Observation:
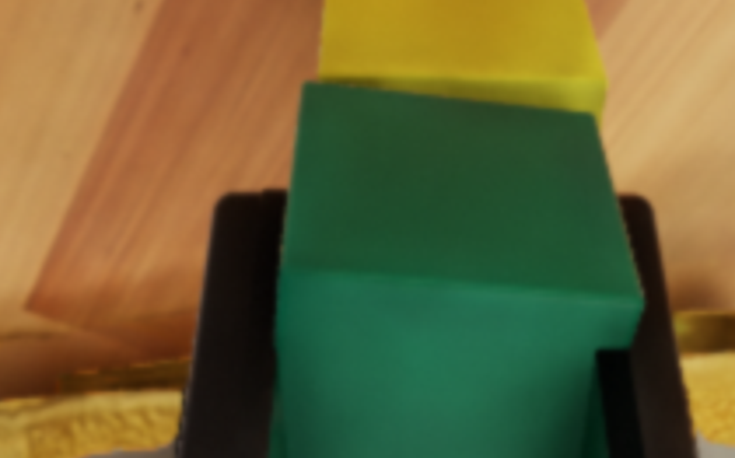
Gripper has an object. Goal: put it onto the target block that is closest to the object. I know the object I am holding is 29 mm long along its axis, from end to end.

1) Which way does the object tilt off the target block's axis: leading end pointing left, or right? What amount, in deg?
0.1° right

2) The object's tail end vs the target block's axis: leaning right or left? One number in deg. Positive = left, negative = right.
+0.1

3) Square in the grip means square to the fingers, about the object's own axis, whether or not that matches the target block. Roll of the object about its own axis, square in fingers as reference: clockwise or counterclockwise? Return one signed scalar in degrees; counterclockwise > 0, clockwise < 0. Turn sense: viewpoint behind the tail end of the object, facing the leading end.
-6.7

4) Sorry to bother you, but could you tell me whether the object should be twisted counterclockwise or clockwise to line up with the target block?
Counterclockwise

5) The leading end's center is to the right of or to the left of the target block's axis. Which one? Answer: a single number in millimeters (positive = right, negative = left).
-2.9

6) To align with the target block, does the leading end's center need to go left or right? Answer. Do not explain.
right

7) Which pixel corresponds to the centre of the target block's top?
(457, 197)

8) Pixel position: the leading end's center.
(431, 213)

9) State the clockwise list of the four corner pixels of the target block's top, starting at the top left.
(315, 73), (611, 79), (576, 301), (324, 300)

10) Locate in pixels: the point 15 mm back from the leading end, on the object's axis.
(435, 306)

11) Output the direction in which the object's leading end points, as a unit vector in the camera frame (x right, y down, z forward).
[-0.05, -0.66, 0.75]

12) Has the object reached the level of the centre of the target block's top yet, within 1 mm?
no

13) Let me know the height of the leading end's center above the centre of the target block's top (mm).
2.7

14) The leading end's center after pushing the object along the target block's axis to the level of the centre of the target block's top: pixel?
(430, 199)

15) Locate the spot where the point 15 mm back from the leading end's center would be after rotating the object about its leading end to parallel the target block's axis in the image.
(436, 306)
